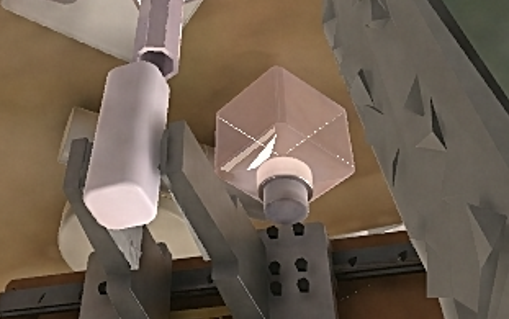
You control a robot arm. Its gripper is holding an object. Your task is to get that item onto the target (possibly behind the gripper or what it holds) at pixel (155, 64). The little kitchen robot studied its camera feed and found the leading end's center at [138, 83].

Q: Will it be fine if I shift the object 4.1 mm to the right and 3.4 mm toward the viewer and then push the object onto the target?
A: Yes. It's already straight, so go ahead.
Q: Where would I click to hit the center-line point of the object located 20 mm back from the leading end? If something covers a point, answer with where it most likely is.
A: [130, 135]
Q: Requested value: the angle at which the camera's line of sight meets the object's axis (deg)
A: 44
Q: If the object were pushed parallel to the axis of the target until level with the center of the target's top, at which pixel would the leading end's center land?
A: [140, 71]
